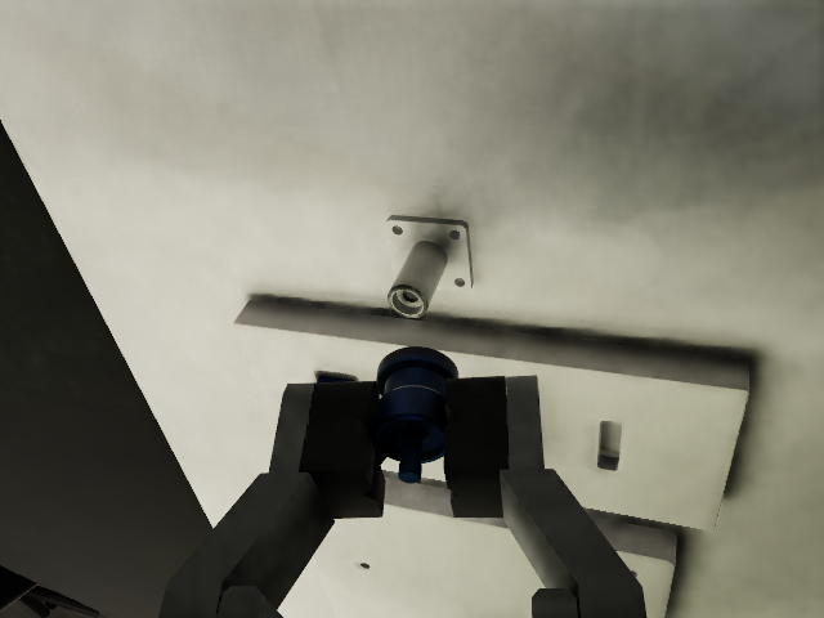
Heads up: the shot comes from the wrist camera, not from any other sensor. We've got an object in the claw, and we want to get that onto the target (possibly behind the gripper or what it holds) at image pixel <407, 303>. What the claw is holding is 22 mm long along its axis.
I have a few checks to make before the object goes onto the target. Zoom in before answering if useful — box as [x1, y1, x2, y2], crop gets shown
[300, 240, 570, 510]
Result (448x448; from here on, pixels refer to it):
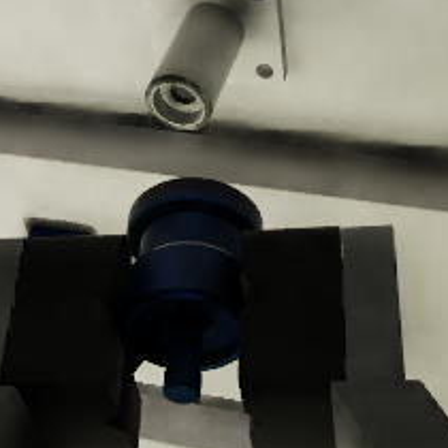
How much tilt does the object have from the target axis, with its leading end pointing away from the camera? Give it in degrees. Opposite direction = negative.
4
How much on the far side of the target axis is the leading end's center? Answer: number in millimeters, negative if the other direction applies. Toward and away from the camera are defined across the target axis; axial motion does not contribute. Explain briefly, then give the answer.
Leading end at (196, 221), target at (177, 105)
Gap along the axis ≈ 18.5 mm
Pushed straight on, it lands at (242, 108)
Its miss has a component of 23.6 px nearer to the camera
Scale that way ≈ 6.05 px/mm
Offset = 23.6 / 6.05 = 3.9 mm
=> -3.9
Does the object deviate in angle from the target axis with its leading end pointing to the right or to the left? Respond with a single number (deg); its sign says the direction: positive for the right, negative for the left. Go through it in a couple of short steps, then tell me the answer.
Leading end at (196, 221)
20 mm back along its center line: (182, 378)
If it were straight, that would be at (133, 371)
The difference has a component of 47.6 px to the right
At about 10.65 px/mm, that's 47.6 / 10.65 = 4.5 mm
Its rear end leans asin(4.5 / 20) = 13° that way, so its leading end points to the left
=> -13
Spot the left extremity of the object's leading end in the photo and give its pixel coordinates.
(131, 204)
